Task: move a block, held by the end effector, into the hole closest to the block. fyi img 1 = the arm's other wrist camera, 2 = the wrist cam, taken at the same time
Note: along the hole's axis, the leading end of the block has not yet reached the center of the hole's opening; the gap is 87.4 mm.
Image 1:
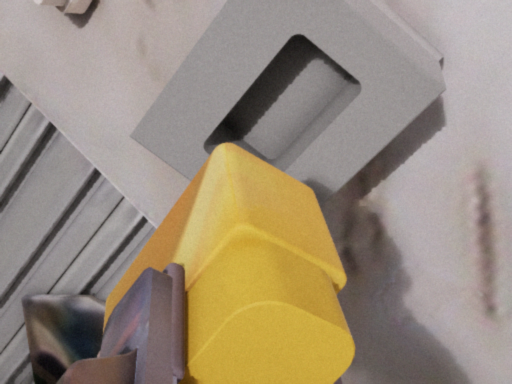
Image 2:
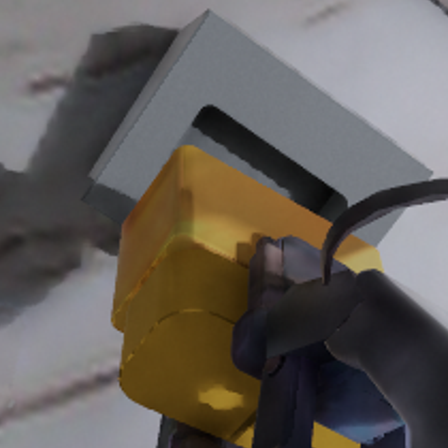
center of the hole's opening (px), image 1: [278, 119]
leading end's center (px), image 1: [207, 250]
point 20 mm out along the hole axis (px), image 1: [270, 140]
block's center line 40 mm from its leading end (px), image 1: [218, 356]
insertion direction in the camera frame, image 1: [0.17, -0.52, 0.84]
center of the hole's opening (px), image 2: [254, 189]
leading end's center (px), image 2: [254, 242]
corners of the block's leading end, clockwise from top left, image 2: [182, 138], [385, 252], [314, 329], [116, 231]
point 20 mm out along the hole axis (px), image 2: [256, 203]
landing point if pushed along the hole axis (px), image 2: [247, 168]
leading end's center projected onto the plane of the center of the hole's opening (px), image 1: [258, 122]
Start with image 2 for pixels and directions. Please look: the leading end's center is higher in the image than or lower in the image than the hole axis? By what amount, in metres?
higher, 0.0079 m
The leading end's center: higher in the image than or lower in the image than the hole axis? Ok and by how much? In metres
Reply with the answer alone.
higher, 0.0079 m
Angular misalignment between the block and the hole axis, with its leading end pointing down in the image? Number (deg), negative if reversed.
-18
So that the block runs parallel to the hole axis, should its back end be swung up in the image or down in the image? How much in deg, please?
up, 18 degrees
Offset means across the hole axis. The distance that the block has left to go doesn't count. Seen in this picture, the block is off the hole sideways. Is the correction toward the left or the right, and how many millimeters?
Toward the right, 2.5 mm
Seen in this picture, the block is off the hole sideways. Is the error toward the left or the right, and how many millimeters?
Toward the left, 2.5 mm
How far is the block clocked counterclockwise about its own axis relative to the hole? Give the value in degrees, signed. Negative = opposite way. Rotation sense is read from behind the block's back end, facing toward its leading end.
+2
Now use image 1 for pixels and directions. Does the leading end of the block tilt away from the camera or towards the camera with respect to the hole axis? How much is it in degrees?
away, 6 degrees
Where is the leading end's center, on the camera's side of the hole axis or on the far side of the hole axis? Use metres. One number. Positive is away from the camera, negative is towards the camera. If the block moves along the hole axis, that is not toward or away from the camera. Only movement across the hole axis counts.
+0.0047
